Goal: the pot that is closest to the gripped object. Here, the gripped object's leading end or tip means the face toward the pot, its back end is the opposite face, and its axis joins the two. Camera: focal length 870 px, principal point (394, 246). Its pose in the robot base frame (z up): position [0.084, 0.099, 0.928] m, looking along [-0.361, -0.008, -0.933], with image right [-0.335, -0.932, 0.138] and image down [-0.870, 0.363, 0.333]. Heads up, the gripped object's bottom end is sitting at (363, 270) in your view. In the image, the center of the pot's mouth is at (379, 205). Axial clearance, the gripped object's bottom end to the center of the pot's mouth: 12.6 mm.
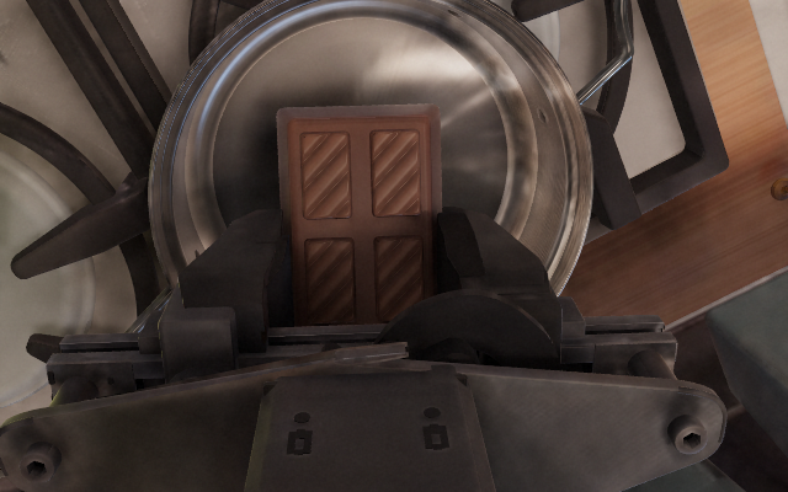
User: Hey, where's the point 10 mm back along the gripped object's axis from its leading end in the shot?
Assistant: (363, 278)
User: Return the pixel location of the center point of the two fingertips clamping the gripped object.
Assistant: (363, 263)
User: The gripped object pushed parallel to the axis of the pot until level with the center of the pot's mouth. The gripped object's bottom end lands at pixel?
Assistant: (357, 250)
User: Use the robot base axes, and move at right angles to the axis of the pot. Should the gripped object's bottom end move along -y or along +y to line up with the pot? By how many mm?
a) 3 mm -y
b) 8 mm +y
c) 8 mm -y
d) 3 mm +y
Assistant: c
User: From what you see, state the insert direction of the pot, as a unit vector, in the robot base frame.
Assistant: [0.00, 0.00, -1.00]
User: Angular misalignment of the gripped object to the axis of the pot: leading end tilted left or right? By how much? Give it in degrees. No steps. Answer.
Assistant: 2° right
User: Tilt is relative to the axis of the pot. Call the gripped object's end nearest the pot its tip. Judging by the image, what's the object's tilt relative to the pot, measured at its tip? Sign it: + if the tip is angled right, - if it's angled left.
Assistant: 2°
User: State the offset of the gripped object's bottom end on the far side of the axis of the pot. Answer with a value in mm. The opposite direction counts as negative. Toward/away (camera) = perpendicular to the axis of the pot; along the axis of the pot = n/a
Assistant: 8
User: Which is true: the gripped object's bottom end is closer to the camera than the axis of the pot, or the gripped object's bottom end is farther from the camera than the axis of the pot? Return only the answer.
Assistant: farther
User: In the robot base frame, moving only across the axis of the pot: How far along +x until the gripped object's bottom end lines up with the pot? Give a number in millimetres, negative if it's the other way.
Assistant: 8
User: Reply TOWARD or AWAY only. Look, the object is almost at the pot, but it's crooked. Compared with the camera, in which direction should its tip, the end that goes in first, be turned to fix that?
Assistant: TOWARD
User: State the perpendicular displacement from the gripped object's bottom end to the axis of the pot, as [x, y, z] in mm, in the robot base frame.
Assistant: [8.0, -8.1, 0.0]
